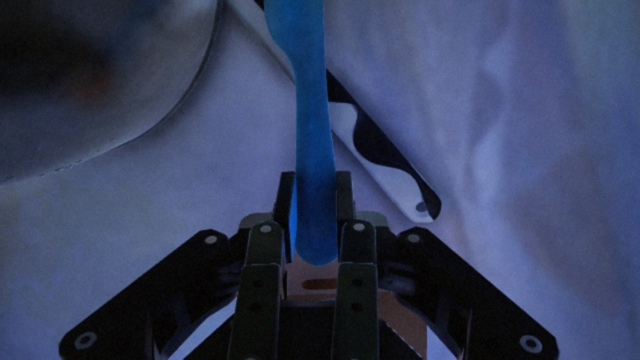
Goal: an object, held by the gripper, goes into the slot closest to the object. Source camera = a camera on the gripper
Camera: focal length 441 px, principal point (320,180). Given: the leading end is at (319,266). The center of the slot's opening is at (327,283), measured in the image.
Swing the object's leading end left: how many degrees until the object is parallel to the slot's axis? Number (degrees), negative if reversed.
-1
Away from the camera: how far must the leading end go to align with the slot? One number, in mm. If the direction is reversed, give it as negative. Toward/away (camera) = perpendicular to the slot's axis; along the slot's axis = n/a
-0.6
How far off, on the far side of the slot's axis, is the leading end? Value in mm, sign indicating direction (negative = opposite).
0.6
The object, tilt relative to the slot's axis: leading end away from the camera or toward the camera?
Toward
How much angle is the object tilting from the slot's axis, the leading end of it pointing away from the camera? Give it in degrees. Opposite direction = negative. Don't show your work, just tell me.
-2
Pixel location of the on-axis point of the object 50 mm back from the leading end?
(314,162)
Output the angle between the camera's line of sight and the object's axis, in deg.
65 degrees
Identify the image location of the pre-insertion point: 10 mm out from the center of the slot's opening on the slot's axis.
(325,264)
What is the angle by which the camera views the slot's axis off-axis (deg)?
61 degrees
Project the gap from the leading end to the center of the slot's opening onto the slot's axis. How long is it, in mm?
9.2 mm
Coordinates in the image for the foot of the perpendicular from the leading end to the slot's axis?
(325,266)
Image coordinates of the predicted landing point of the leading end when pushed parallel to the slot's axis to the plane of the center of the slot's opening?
(320,283)
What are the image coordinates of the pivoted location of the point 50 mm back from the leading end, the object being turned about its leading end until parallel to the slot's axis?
(312,163)
